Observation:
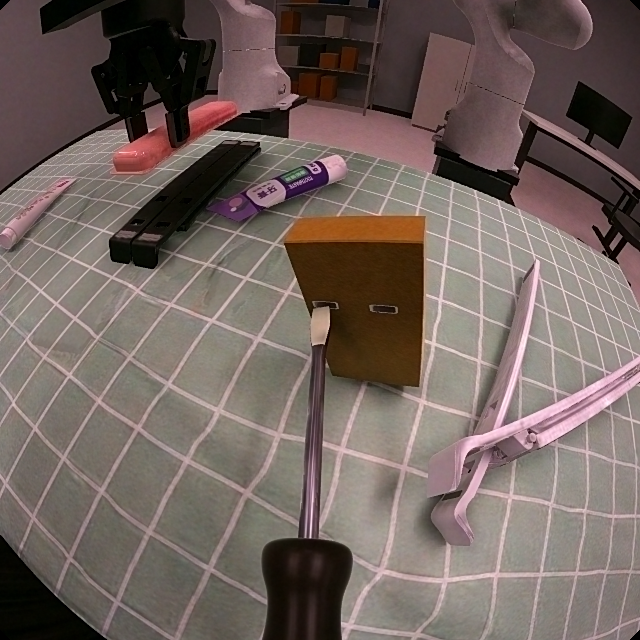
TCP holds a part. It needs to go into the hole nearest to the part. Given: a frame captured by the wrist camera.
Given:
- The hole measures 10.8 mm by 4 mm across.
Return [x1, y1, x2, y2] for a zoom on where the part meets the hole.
[250, 280, 350, 380]
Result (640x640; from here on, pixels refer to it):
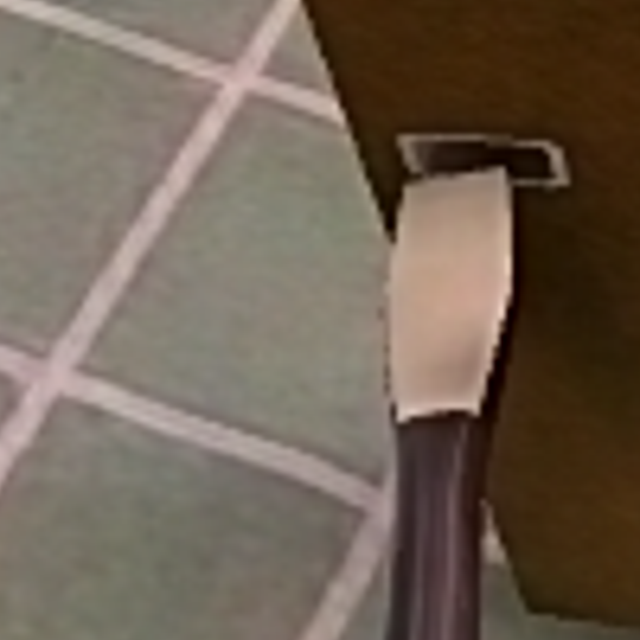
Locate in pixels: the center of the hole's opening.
(482, 160)
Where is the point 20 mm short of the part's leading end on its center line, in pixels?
(446, 372)
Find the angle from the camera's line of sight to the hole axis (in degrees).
50.2
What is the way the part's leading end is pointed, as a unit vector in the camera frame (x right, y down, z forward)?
[0.04, -0.66, 0.75]
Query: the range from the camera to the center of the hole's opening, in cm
14.4 cm
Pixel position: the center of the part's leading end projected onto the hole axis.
(473, 182)
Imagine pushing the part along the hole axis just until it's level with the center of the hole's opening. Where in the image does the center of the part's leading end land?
(466, 158)
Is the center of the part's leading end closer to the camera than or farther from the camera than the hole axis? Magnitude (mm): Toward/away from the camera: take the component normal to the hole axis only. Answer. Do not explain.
0.5 mm farther
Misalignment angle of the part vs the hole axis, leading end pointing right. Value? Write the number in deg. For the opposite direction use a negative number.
-12.3
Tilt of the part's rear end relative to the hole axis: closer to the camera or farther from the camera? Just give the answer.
closer
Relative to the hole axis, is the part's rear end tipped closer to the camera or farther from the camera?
closer
